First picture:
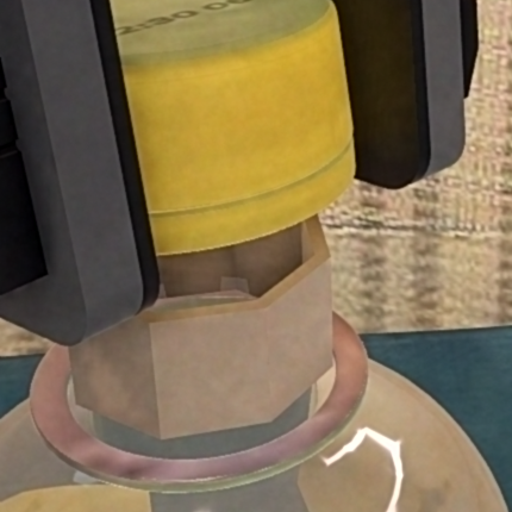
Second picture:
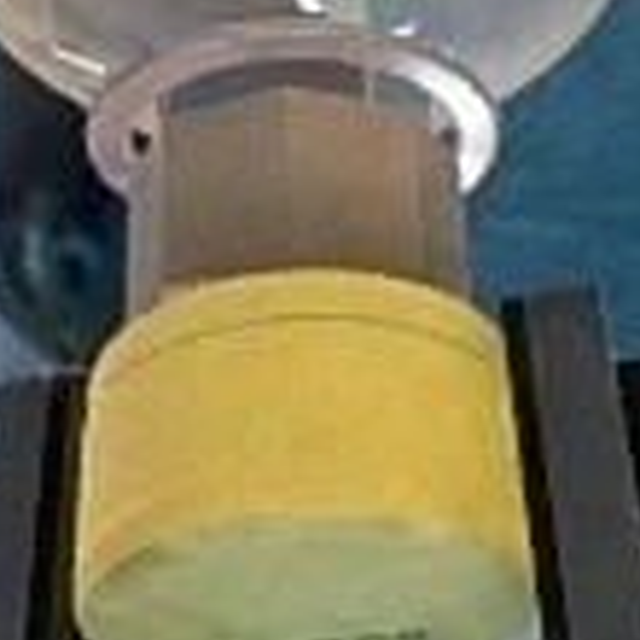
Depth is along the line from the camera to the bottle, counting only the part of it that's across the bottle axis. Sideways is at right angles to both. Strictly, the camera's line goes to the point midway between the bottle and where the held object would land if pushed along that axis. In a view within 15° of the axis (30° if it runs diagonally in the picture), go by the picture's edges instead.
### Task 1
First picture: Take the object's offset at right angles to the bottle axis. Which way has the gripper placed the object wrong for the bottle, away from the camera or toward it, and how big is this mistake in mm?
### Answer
Away from the camera, 2 mm.
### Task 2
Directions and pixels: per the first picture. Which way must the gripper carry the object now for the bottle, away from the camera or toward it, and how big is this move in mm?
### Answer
Toward the camera, 2 mm.
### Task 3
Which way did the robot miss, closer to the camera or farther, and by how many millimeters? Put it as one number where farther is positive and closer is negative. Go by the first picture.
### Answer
+2 mm
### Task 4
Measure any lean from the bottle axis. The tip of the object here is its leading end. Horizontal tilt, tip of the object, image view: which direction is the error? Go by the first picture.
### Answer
Right
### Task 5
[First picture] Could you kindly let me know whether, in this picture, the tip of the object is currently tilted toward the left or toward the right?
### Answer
The tip is tilted toward the right.
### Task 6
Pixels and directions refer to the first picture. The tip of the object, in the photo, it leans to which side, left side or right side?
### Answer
right
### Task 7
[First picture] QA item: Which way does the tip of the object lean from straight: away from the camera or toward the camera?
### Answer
The tip leans 9.5° toward the camera.
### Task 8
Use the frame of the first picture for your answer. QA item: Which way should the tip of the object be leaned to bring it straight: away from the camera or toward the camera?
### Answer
The tip should be leaned 9.5° away from the camera.
